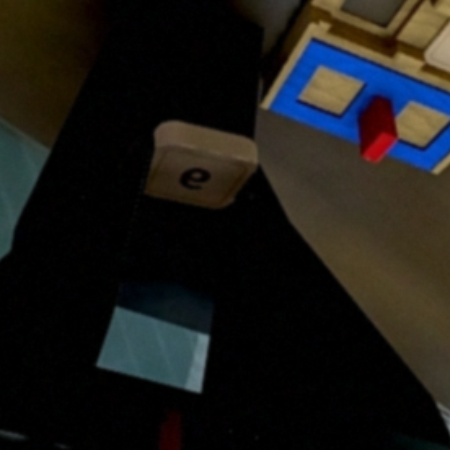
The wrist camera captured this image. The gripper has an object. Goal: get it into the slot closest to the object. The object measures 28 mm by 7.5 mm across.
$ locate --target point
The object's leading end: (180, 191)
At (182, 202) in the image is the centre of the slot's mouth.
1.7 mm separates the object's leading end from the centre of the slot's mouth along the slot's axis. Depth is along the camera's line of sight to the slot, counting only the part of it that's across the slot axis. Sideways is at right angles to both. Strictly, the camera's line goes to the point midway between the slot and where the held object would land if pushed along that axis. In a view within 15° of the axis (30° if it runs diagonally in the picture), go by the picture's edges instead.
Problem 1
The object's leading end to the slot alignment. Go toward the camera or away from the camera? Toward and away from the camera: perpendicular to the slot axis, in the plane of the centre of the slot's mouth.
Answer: Toward

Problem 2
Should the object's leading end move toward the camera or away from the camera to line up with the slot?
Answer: Toward

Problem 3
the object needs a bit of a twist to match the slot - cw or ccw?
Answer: cw

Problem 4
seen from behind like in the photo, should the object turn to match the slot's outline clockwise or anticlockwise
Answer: clockwise

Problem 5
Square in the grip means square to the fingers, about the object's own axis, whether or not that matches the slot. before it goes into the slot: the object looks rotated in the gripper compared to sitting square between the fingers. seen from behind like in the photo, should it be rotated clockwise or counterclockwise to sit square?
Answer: clockwise

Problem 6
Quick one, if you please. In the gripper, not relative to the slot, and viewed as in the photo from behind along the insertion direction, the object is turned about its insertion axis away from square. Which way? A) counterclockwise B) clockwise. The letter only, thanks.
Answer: A

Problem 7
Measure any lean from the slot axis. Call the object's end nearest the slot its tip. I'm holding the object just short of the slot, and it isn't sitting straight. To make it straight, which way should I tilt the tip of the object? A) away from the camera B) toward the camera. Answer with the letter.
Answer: B
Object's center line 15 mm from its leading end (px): (196, 165)
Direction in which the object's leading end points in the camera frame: [-0.28, 0.54, 0.79]
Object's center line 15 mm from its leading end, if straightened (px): (197, 160)
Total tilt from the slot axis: 8°
